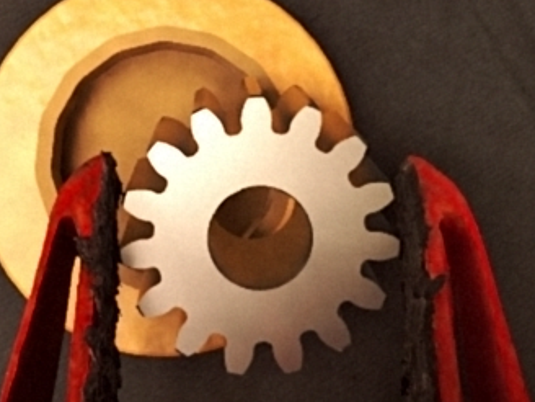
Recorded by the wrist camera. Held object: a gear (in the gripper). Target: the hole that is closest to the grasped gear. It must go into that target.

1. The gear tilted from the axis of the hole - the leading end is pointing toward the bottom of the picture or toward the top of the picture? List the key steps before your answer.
Leading end at (251, 196)
20 mm back along its center line: (258, 228)
If it were straight, that would be at (260, 198)
The difference has a component of 29.9 px toward the bottom of the picture
At about 6.65 px/mm, that's 29.9 / 6.65 = 4.5 mm
Its tail end leans asin(4.5 / 20) = 13° that way, so its leading end points toward the top of the picture
Final answer: Up
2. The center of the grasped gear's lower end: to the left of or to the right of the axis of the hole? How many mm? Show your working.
Leading end at (251, 196), hole at (166, 155)
Gap along the axis ≈ 10.1 mm
Pushed straight in, it lands at (248, 195)
Its miss has a component of 82.0 px right
Scale that way ≈ 5.3 px/mm
Offset = 82.0 / 5.3 = 15.5 mm
Final answer: 15.5 mm right
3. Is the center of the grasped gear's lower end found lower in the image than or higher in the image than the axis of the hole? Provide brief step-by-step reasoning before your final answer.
Leading end at (251, 196), hole at (166, 155)
Gap along the axis ≈ 10.1 mm
Pushed straight in, it lands at (248, 195)
Its miss has a component of 40.2 px toward the bottom of the picture
Scale that way ≈ 5.39 px/mm
Offset = 40.2 / 5.39 = 7.5 mm
Final answer: Lower
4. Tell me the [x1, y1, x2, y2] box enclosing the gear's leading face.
[133, 77, 371, 313]
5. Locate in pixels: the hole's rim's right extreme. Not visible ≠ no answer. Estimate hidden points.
(281, 155)
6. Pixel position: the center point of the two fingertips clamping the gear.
(258, 175)
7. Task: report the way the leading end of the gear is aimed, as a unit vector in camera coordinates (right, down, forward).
[-0.01, -0.04, 1.00]
